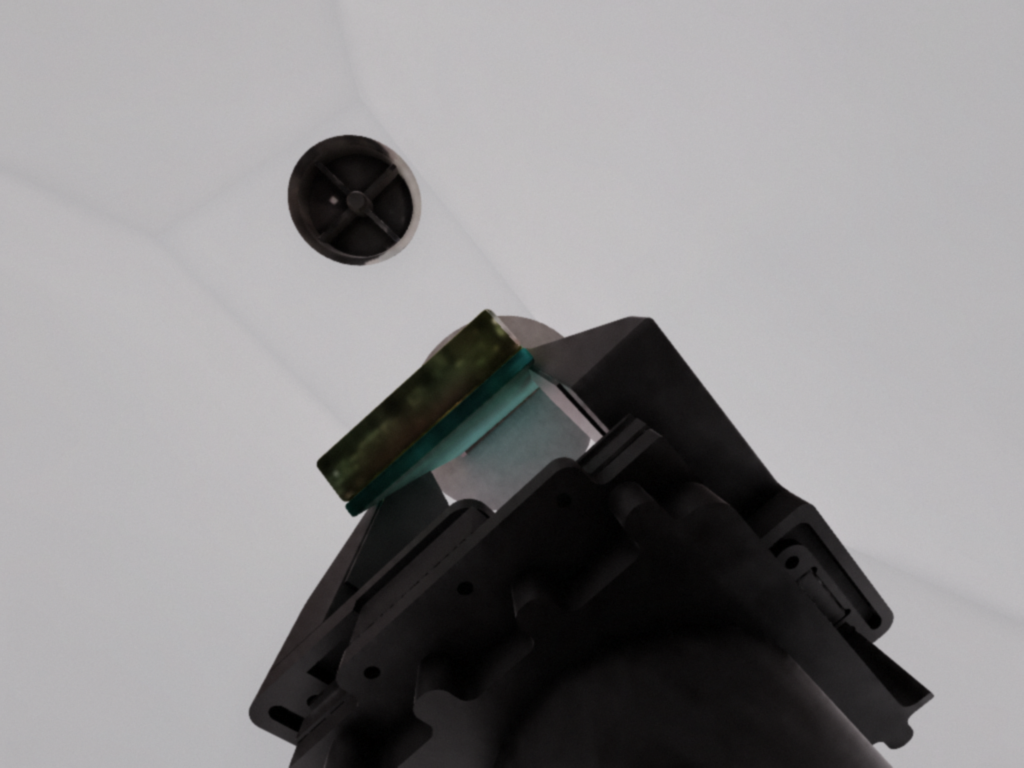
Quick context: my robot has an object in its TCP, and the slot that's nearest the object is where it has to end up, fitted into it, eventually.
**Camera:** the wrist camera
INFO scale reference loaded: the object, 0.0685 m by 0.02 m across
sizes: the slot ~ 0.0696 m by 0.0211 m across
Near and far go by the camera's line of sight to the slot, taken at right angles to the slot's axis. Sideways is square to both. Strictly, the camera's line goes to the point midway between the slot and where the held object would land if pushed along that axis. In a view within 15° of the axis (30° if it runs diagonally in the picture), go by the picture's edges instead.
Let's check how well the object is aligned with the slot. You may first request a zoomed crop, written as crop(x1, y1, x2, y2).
crop(250, 190, 600, 540)
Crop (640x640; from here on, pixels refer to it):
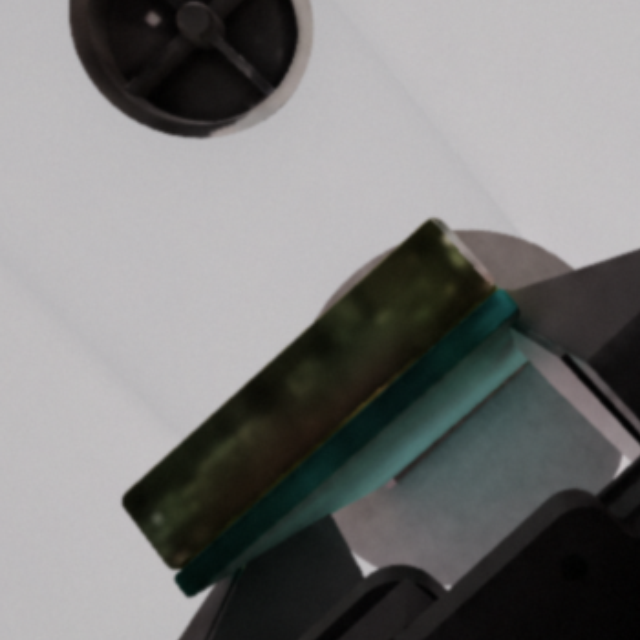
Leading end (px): (443, 394)
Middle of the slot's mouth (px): (447, 396)
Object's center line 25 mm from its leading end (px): (427, 396)
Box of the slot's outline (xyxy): [354, 305, 544, 489]
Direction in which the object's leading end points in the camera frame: [0.13, 0.05, 0.99]
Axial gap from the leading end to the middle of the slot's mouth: 4 mm
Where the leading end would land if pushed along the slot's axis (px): (446, 396)
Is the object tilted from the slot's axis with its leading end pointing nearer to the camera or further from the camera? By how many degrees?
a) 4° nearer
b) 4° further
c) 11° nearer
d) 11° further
d
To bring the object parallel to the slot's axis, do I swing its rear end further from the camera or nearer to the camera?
Further
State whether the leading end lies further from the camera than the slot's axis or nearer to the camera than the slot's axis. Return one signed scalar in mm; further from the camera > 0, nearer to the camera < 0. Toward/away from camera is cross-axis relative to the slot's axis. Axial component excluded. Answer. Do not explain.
0
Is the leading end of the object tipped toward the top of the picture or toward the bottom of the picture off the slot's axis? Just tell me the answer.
Up
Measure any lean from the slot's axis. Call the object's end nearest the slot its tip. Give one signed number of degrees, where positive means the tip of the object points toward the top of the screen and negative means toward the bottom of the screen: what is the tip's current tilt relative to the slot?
6
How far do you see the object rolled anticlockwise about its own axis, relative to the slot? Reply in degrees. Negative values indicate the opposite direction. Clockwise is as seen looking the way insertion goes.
-1
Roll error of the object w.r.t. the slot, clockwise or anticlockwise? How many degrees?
1° clockwise
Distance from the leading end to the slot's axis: 0 mm
